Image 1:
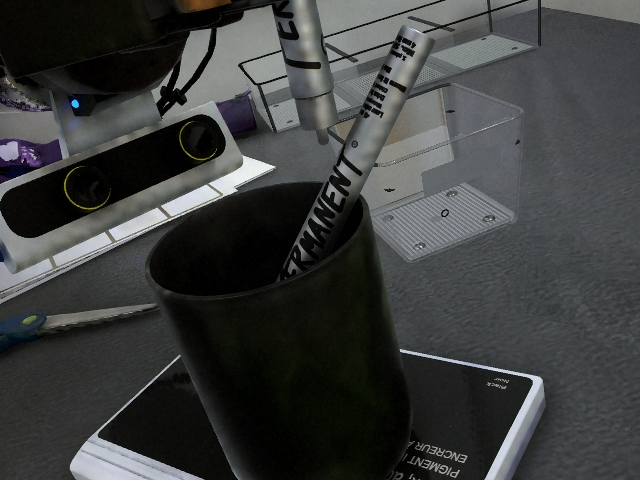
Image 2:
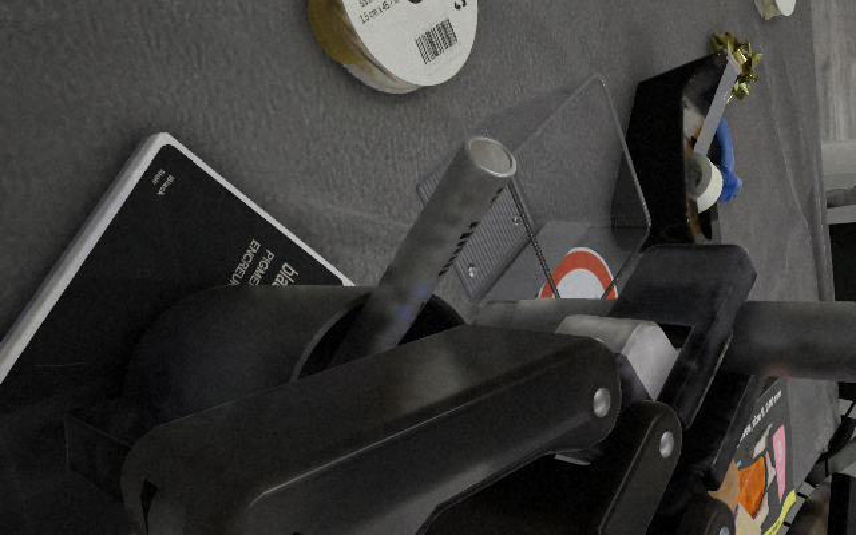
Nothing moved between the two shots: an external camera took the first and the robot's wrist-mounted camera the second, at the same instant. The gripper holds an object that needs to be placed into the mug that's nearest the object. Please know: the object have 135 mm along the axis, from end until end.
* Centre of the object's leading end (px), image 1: (324, 145)
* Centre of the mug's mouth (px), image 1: (255, 232)
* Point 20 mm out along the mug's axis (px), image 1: (239, 182)
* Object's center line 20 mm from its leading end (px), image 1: (311, 86)
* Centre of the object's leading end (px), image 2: (473, 324)
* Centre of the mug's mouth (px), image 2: (398, 431)
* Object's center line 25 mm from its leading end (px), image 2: (551, 328)
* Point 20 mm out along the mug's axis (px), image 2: (450, 444)
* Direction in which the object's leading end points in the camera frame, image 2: [-0.66, 0.03, 0.75]
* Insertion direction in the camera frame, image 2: [-0.71, 0.00, 0.70]
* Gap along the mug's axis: 26.7 mm
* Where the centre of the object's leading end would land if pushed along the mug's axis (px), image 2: (402, 318)
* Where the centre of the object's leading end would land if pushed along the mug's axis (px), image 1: (342, 215)
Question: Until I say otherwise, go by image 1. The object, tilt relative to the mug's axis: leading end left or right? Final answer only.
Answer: Left
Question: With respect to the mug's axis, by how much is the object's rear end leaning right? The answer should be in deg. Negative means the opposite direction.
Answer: 2
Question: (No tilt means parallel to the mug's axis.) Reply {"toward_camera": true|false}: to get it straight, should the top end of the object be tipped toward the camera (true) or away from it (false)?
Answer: {"toward_camera": true}
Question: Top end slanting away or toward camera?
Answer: away
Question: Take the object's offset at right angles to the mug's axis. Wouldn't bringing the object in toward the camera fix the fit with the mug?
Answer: No
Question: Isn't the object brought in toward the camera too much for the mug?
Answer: Yes
